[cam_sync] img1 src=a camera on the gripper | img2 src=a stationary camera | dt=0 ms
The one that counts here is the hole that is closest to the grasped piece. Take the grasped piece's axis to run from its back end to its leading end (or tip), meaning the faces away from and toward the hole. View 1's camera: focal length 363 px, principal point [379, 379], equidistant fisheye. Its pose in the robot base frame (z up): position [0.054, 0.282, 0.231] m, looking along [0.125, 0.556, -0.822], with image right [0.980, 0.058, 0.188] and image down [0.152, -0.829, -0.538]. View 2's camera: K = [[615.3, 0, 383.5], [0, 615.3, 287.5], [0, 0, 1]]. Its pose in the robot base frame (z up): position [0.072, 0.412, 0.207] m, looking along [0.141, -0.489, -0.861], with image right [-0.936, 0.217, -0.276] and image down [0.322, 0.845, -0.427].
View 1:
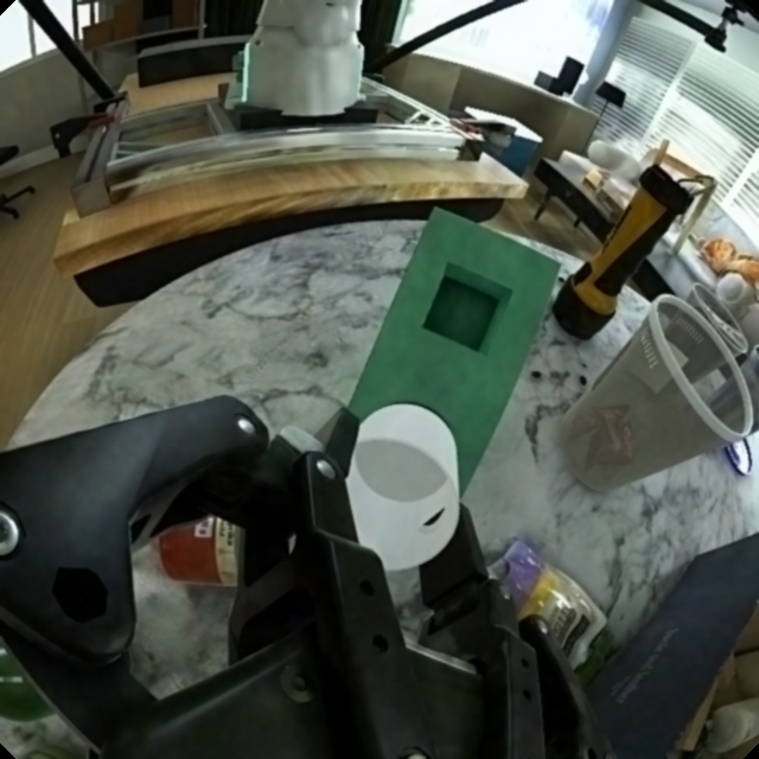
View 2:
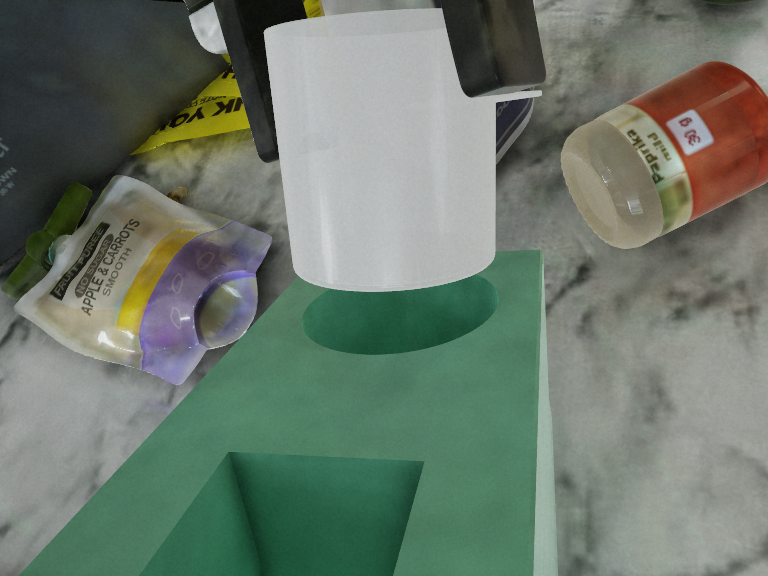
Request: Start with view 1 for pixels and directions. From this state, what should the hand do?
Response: Swing the grasped piece's back end 4.1 deg right and 4.7 deg toward the camera, pivoting on its leading end. Shift the grasped piece 2 mm away from the camera. Then push it straight in.
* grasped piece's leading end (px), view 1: [403, 455]
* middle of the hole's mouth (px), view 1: [404, 452]
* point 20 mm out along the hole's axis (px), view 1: [402, 465]
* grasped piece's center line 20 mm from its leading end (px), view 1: [397, 473]
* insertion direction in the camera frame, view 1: [0.11, -0.07, 0.99]
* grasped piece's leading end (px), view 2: [394, 261]
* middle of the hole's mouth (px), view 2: [399, 304]
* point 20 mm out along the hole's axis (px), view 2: [387, 222]
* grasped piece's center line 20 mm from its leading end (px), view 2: [388, 171]
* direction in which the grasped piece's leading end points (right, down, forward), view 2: [0.07, 0.95, 0.31]
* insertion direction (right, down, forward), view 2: [0.14, 0.91, 0.38]
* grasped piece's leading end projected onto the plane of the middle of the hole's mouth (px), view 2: [400, 307]
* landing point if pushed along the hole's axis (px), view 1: [404, 448]
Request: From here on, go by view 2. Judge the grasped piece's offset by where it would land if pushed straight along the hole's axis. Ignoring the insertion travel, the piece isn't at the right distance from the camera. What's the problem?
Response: It's too close to the camera.
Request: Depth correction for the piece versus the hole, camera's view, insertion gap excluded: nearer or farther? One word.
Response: farther
